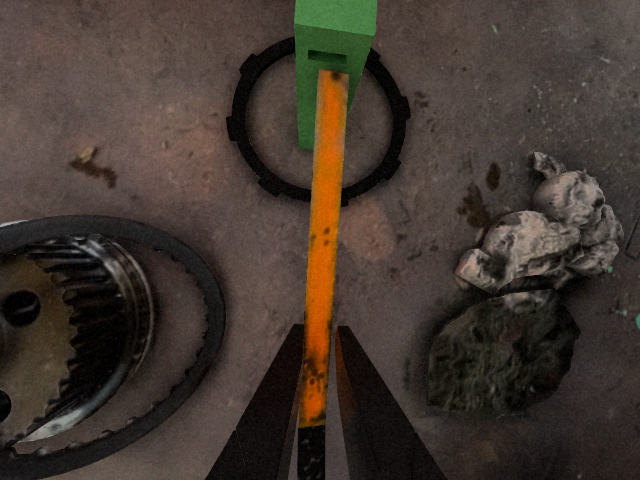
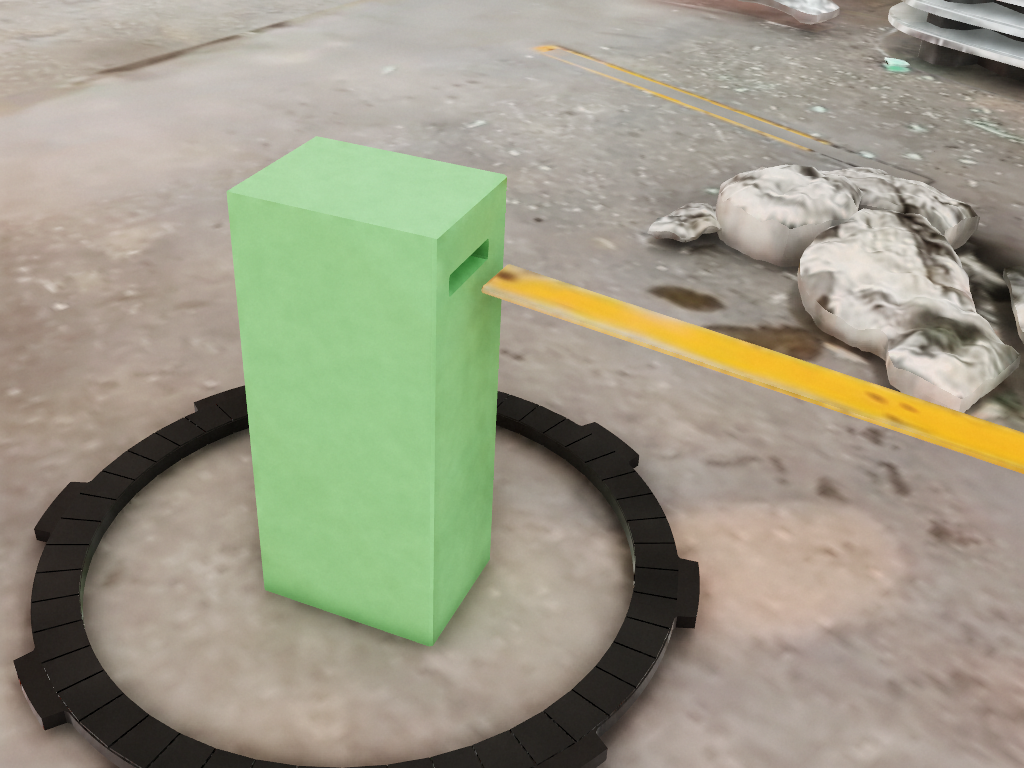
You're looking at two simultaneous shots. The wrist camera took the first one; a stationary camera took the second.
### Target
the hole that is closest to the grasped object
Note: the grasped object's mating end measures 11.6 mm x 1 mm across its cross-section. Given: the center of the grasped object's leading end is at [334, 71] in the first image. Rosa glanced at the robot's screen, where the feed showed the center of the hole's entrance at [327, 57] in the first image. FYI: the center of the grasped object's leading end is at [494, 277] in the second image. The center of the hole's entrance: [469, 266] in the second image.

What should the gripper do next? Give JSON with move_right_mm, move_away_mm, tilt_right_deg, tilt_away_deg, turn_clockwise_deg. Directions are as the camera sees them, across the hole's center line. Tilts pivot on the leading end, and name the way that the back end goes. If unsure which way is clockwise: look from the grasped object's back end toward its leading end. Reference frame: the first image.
{"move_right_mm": -2.5, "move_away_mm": -2.5, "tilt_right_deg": -1, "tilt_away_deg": -6, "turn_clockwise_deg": -7}
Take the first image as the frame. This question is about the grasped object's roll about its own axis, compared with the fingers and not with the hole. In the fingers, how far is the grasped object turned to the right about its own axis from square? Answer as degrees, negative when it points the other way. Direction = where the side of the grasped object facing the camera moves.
9
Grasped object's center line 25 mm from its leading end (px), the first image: [330, 142]
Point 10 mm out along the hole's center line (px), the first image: [326, 84]
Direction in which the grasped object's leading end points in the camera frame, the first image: [0.05, -1.00, -0.06]
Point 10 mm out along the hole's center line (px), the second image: [532, 281]
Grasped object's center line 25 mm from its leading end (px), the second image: [652, 329]
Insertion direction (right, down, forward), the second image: [-0.92, -0.24, 0.30]
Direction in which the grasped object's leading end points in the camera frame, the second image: [-0.92, -0.32, 0.22]
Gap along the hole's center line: 2.9 mm
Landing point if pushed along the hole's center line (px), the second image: [476, 273]
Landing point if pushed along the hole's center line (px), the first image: [334, 64]
